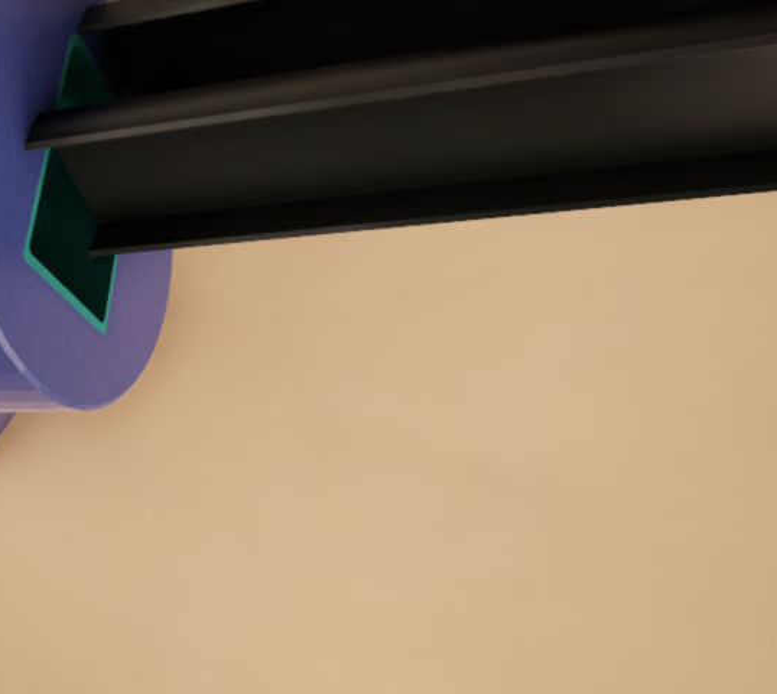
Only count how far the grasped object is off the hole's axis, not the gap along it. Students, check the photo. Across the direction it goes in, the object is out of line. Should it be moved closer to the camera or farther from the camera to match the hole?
Closer
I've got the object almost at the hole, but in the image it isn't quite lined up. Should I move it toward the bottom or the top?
bottom
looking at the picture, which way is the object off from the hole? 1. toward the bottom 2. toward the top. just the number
2
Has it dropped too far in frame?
No
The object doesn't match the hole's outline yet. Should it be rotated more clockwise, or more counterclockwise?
It should be rotated more counterclockwise.
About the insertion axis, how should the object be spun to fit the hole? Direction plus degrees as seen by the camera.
CCW 14°
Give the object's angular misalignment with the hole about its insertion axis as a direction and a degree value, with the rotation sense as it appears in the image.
clockwise 14 deg
